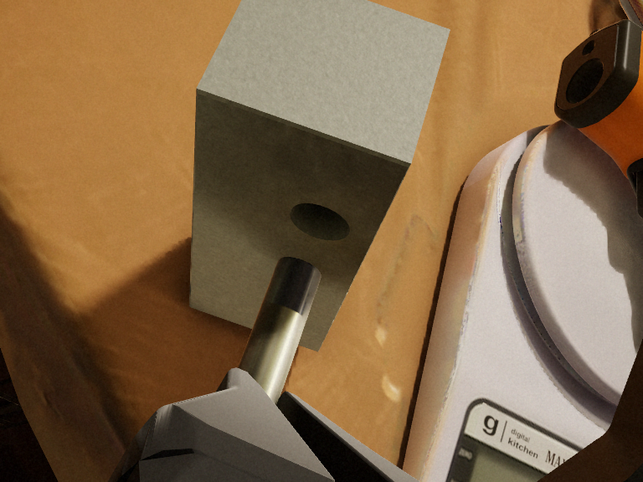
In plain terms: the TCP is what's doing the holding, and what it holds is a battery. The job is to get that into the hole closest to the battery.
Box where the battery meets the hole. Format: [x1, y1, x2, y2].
[180, 120, 470, 410]
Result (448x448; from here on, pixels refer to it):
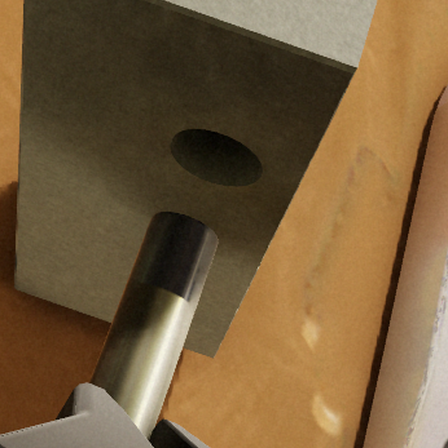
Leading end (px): [187, 222]
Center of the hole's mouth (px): [216, 158]
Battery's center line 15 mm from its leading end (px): [154, 314]
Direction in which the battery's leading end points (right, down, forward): [0.29, -0.84, 0.46]
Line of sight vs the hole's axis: 59°
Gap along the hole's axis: 10.1 mm
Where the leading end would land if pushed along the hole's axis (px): [208, 165]
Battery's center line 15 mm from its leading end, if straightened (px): [155, 313]
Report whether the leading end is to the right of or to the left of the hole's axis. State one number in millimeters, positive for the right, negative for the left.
-0.8
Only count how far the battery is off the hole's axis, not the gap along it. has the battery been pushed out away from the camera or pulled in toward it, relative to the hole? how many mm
pushed out away from the camera, 2.7 mm
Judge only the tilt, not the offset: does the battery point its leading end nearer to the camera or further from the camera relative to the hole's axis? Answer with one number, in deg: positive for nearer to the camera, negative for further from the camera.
2
